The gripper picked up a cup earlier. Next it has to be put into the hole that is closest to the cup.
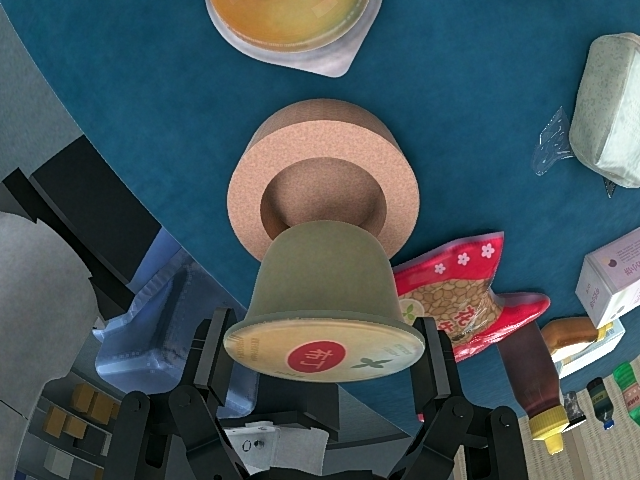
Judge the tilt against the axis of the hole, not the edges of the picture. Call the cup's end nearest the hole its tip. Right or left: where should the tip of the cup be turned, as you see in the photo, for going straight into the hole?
left
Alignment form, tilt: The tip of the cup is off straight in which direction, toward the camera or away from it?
The tip is off straight by 10° toward the camera.
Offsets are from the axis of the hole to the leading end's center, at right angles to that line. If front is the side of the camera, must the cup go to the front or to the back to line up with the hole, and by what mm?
To the front, 11 mm.
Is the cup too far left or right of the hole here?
right
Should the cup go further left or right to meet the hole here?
left
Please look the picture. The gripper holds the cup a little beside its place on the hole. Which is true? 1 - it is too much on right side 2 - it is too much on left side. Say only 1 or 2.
1
